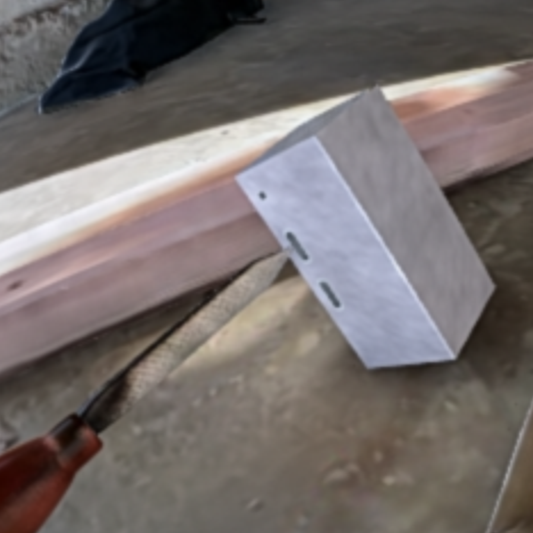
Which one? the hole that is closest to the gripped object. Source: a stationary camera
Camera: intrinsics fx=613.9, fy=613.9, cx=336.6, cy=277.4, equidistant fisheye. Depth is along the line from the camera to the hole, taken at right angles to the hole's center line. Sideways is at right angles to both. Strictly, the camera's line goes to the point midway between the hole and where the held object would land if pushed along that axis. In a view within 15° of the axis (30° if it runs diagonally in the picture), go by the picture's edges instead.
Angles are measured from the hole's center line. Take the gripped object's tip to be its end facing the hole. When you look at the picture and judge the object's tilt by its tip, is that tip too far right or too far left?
The tip is too far right.
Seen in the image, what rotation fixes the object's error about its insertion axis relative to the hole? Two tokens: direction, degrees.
anticlockwise 15
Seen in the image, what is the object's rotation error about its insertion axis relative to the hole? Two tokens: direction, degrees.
clockwise 15
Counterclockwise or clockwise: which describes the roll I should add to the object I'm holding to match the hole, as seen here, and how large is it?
Counterclockwise, 15°.
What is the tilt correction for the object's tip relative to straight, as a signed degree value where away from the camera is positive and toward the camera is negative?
+14°
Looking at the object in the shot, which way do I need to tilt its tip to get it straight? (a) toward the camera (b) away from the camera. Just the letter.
b
